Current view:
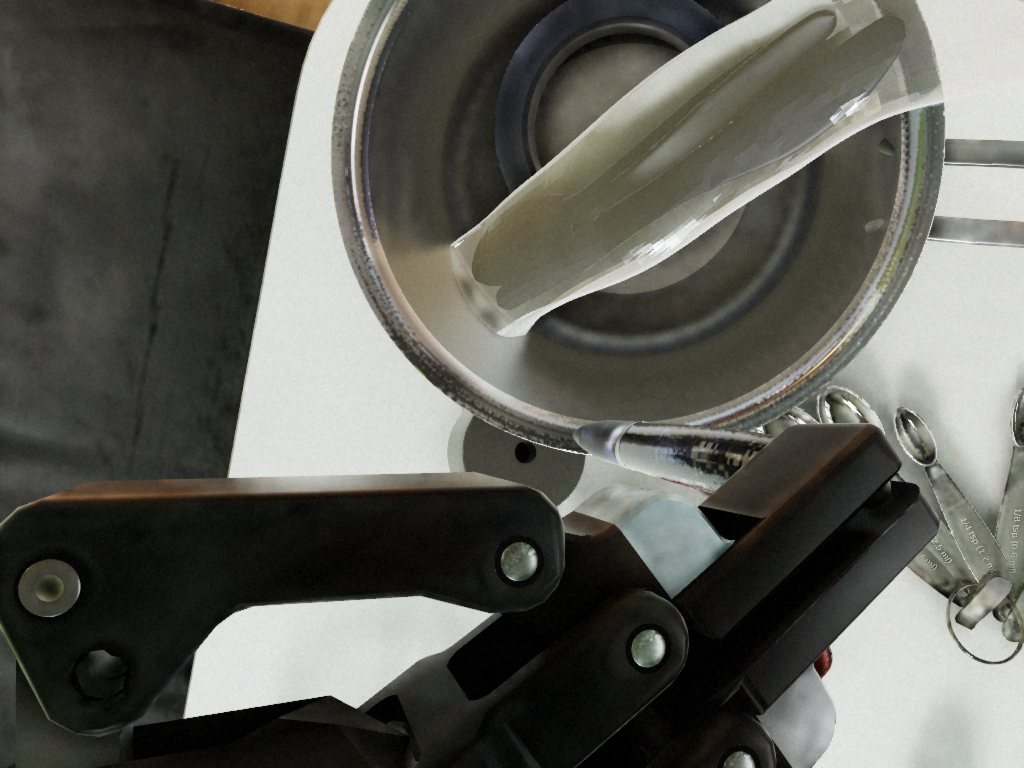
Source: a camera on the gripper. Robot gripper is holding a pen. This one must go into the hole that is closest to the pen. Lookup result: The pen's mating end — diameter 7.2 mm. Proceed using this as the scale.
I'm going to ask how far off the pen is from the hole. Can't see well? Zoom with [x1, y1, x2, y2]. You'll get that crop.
[470, 370, 640, 540]
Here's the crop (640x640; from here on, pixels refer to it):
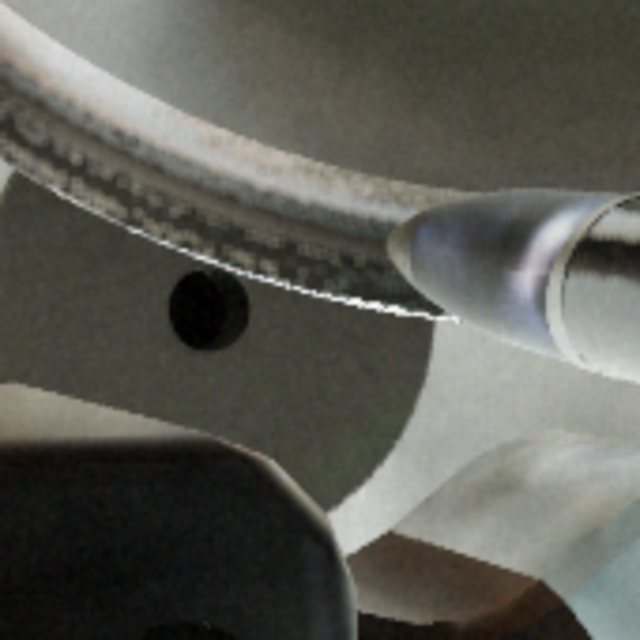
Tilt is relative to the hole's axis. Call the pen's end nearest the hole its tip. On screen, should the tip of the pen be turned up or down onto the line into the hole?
down
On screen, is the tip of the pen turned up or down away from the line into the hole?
up
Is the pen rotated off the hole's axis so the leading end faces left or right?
right
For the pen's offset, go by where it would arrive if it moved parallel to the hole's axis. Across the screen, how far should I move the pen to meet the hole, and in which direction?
4 mm to the right
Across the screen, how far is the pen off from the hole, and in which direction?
4 mm to the left
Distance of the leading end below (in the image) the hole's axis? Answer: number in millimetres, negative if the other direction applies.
-5
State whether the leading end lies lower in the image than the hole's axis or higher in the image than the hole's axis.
higher
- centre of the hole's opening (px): (209, 309)
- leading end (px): (405, 244)
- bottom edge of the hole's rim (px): (209, 352)
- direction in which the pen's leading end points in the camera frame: [-0.21, 0.01, 0.98]
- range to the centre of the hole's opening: 32.4 cm
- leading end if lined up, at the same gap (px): (452, 306)
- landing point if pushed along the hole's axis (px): (172, 261)
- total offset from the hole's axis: 6 mm
